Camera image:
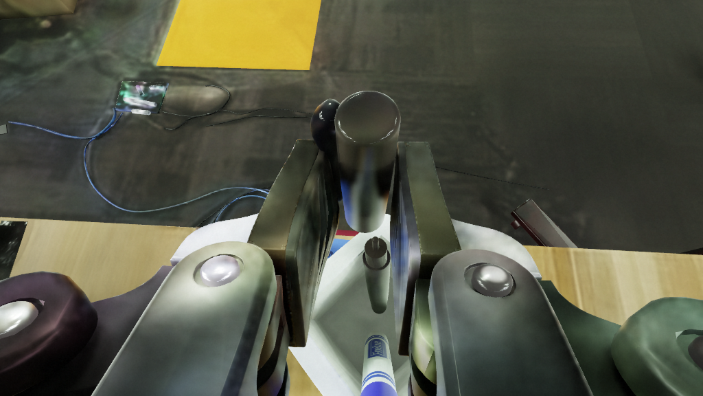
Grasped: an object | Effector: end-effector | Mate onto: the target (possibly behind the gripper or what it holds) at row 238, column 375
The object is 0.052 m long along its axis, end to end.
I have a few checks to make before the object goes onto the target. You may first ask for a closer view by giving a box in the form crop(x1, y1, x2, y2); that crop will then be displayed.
crop(310, 160, 410, 260)
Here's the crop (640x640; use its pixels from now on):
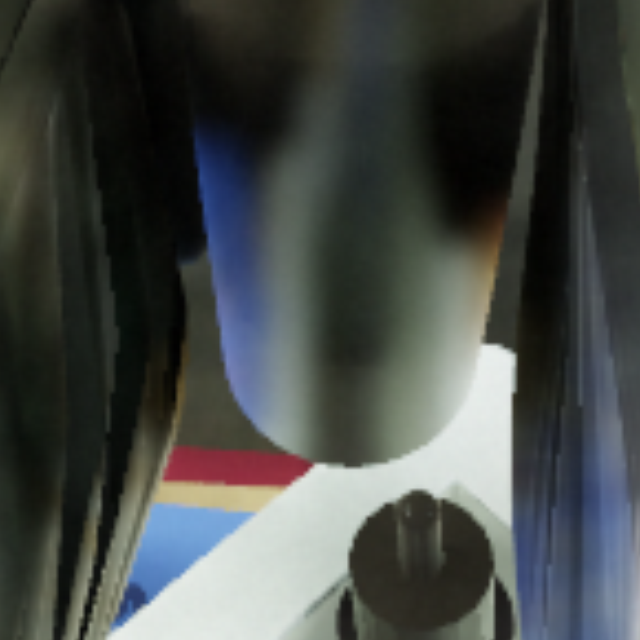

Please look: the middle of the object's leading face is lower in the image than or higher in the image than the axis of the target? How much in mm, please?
Higher, 1.8 mm

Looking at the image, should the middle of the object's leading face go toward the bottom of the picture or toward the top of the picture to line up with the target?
Down

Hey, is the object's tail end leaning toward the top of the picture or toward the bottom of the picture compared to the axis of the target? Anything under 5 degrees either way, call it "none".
none

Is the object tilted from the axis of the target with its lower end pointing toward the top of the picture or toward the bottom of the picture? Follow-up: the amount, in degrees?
Down, 1.0 degrees
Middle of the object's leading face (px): (351, 347)
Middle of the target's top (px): (418, 505)
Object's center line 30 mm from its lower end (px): (355, 72)
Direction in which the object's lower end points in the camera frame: [0.03, 0.37, 0.93]

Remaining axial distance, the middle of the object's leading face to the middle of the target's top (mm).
Can't tell exactly when looking along the axis: roughly 15 to 29 mm. A look from the side would settle it.
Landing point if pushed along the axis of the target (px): (354, 476)
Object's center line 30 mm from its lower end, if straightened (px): (343, 86)
